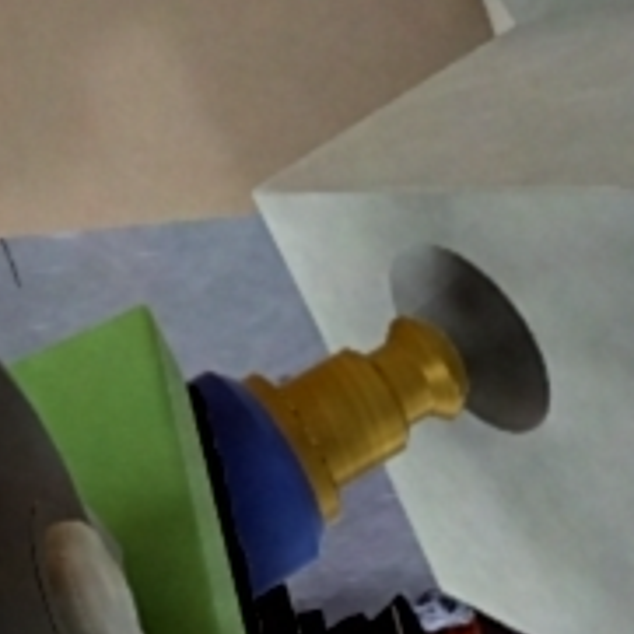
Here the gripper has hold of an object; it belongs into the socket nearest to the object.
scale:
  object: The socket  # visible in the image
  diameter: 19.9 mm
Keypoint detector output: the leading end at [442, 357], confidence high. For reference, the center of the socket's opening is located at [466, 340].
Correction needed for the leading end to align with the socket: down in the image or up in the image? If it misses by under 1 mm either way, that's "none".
none

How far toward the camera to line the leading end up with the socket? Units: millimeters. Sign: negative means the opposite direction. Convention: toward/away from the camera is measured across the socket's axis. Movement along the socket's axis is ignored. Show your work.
Leading end at [442, 357], socket at [466, 340]
Gap along the axis ≈ 4.0 mm
Pushed straight in, it lands at [474, 332]
Its miss has a component of 11.7 px toward the camera
Scale that way ≈ 5.53 px/mm
Offset = 11.7 / 5.53 = 2.1 mm
Final answer: -2.1

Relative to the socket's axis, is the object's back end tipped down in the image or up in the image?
Up

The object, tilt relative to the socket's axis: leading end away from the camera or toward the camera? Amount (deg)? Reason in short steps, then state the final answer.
If it were straight, the object would be seen about 63° from end-on
It's seen about 68° from end-on
Its back end leans 68 - 63 = 5° away from the camera, so its leading end points toward the camera
Final answer: Toward, 5°

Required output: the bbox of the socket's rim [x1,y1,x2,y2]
[390, 242, 550, 432]

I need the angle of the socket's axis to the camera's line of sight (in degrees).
61°

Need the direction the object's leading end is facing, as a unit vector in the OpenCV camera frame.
[0.87, -0.48, 0.11]
